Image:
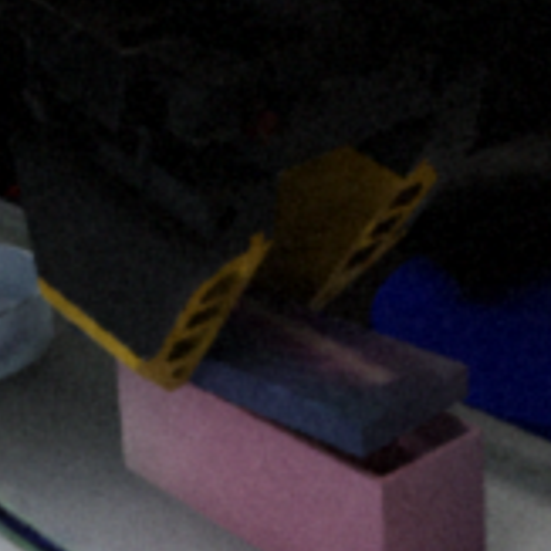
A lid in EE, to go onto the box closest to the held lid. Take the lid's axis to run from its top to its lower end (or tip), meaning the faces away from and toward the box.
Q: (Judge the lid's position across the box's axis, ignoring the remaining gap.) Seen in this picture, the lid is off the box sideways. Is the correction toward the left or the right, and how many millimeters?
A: Toward the right, 6.8 mm
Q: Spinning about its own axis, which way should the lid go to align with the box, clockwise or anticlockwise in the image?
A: It should go clockwise.
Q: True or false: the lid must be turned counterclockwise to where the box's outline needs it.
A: False
